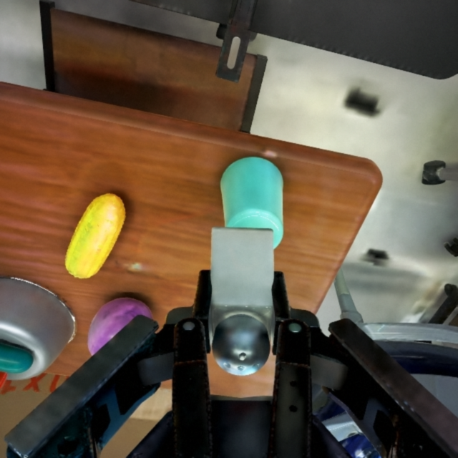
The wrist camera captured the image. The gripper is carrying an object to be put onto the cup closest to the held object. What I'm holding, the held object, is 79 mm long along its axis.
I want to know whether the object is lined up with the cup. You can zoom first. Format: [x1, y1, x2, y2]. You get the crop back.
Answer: [110, 150, 370, 410]
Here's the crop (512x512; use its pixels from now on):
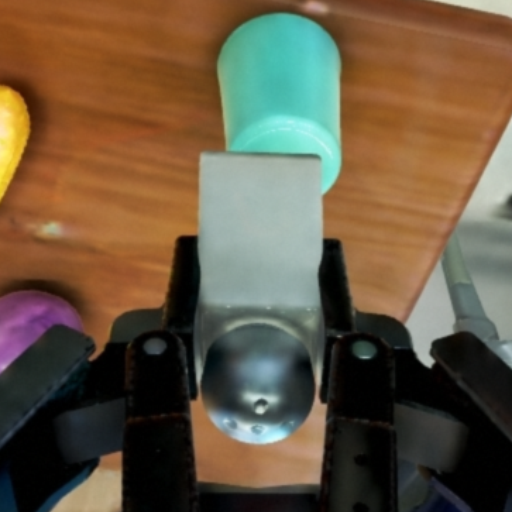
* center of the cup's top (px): [284, 166]
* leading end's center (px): [258, 198]
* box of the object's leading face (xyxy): [200, 148, 321, 243]
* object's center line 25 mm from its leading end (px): [258, 255]
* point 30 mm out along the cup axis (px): [287, 225]
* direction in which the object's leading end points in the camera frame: [0.03, -0.57, 0.82]
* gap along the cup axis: 26.8 mm
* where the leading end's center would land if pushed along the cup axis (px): [258, 146]
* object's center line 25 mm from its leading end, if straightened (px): [259, 256]
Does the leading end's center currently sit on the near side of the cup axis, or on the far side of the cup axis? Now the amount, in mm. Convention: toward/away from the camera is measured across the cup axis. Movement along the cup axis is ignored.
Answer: near side, 8.4 mm
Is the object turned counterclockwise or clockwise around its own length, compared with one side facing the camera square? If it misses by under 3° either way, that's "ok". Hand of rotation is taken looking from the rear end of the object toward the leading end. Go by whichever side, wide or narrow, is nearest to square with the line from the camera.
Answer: ok
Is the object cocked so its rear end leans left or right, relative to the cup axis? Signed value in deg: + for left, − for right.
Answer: 0
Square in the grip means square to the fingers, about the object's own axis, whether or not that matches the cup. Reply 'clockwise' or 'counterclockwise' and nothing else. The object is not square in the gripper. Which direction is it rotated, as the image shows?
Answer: clockwise
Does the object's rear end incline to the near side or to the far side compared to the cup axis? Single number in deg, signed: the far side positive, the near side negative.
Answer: -1
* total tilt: 1°
